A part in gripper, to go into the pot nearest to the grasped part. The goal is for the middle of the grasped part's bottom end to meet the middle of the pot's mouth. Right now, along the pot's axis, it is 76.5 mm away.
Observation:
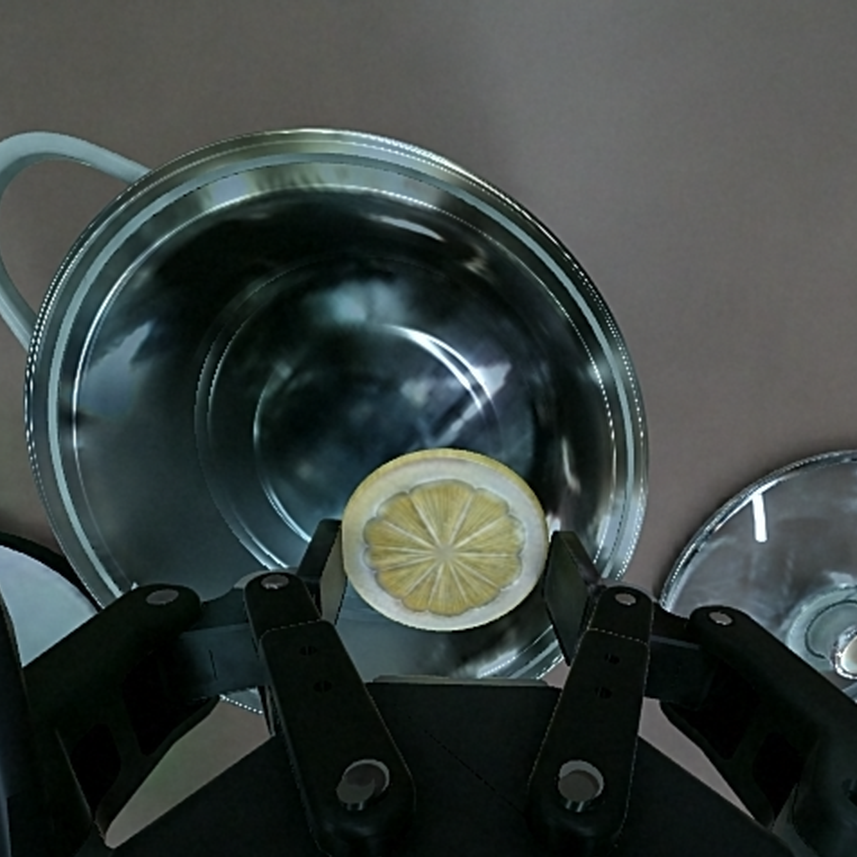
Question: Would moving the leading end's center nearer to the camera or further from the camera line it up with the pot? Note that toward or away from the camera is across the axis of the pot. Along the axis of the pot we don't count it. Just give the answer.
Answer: Further
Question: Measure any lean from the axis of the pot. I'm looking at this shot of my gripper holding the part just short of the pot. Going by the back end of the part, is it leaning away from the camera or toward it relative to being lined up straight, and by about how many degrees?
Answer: Away from the camera, 9°
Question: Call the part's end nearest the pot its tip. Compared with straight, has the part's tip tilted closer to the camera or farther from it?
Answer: Closer to the camera.
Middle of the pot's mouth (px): [361, 500]
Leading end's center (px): [445, 545]
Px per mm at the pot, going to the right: 2.4
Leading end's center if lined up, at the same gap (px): [326, 580]
